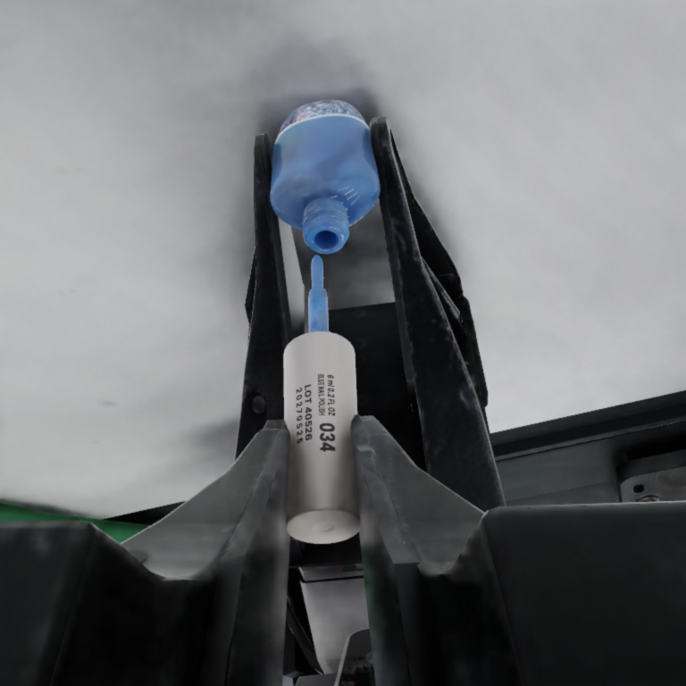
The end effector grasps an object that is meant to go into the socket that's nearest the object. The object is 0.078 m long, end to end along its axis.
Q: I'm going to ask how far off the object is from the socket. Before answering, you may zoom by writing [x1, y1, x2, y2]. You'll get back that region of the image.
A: [260, 180, 400, 320]
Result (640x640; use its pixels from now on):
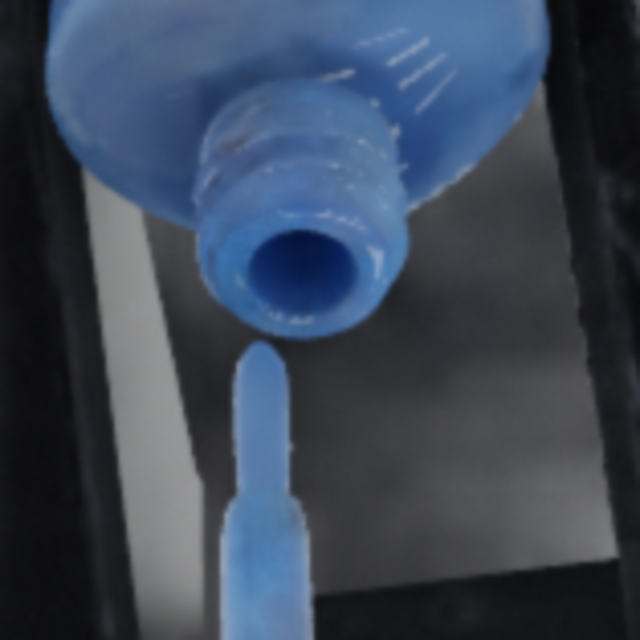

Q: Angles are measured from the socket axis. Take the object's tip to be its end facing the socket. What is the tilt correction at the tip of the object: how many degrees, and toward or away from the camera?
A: 2° toward the camera

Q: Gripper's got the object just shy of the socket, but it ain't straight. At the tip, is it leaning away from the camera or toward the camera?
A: Away
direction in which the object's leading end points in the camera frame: [-0.04, -0.75, 0.66]
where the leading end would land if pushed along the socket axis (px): (258, 299)

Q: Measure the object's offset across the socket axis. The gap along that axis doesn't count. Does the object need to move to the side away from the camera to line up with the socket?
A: No

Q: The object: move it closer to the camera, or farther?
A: Closer
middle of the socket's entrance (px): (302, 273)
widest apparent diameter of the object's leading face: 47 px
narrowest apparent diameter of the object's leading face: 35 px
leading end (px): (260, 351)
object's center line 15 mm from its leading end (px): (264, 533)
